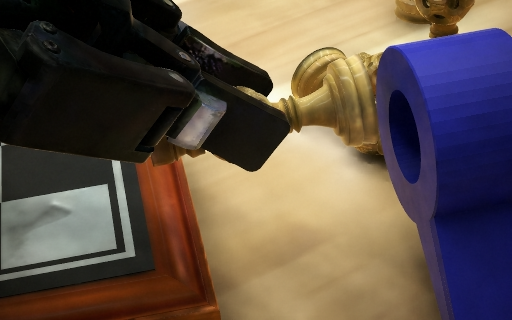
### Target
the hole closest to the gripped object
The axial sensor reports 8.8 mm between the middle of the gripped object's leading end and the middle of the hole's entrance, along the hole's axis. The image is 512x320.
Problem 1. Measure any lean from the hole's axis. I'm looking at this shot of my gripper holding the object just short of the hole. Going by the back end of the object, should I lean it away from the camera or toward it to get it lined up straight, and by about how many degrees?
Toward the camera, 3.1°
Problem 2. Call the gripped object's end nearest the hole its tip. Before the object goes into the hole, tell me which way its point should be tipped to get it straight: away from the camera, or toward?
Away
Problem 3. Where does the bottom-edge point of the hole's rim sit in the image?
(412, 184)
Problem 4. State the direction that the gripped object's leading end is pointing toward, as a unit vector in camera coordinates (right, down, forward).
[0.97, -0.22, 0.09]
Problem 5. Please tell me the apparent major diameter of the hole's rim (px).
96
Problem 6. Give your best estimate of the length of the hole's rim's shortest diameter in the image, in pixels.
27
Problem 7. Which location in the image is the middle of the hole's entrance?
(404, 136)
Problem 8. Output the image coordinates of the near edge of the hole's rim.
(418, 135)
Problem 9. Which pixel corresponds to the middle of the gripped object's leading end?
(364, 99)
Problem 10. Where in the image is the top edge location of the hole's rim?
(395, 89)
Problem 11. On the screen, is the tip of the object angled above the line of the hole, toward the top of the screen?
Yes
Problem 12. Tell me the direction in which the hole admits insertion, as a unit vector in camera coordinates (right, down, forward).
[0.97, -0.18, 0.15]
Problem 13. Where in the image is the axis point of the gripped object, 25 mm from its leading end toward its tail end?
(293, 115)
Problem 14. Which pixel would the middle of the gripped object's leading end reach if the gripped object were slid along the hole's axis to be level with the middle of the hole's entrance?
(389, 94)
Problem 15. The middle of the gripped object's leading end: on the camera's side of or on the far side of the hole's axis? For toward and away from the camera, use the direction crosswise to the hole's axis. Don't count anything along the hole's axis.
far side
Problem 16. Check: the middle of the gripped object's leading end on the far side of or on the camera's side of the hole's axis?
far side
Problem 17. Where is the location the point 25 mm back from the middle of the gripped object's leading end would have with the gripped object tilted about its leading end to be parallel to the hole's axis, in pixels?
(293, 111)
